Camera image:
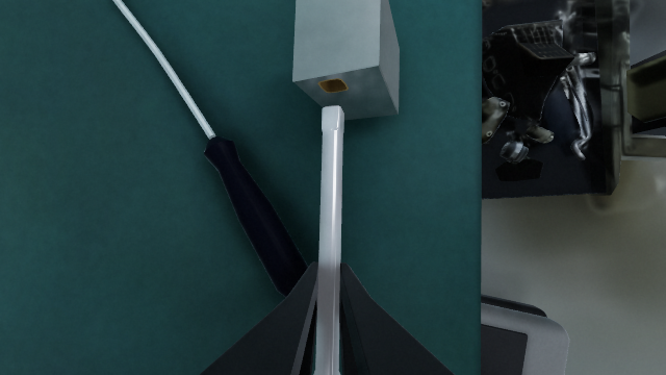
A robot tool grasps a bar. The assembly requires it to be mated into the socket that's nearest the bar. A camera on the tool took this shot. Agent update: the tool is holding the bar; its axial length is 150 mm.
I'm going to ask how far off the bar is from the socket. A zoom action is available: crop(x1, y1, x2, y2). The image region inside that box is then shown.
crop(260, 60, 390, 190)
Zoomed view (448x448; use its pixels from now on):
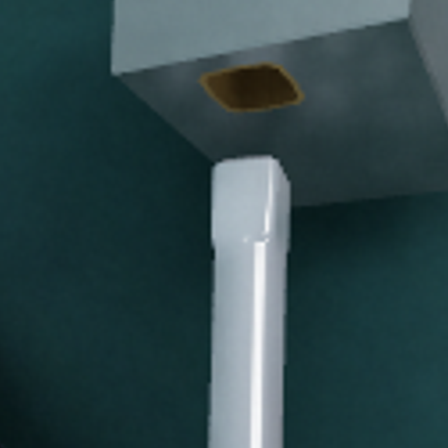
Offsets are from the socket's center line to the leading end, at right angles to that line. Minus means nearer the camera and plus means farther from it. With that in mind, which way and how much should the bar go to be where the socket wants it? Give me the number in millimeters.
-8.2 mm
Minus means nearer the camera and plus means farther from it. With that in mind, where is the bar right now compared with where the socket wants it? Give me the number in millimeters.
+8.2 mm
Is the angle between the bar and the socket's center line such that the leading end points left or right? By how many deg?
0°
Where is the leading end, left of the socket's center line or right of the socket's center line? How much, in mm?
Right, 0.3 mm
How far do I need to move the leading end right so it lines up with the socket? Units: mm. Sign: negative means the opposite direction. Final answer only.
-0.3
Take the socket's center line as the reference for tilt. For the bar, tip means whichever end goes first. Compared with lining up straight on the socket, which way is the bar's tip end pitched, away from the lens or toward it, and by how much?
Away from the lens, 4°
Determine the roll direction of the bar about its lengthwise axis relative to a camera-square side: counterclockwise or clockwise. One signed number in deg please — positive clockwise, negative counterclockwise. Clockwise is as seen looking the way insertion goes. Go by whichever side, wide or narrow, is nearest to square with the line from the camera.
-16
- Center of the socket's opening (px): [252, 89]
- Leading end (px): [252, 169]
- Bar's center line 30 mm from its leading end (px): [247, 375]
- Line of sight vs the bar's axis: 64°
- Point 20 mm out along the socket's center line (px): [247, 236]
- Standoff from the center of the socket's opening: 7.6 mm
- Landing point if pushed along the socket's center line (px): [253, 116]
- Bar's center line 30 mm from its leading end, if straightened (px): [245, 378]
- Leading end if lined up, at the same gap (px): [250, 145]
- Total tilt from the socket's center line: 4°
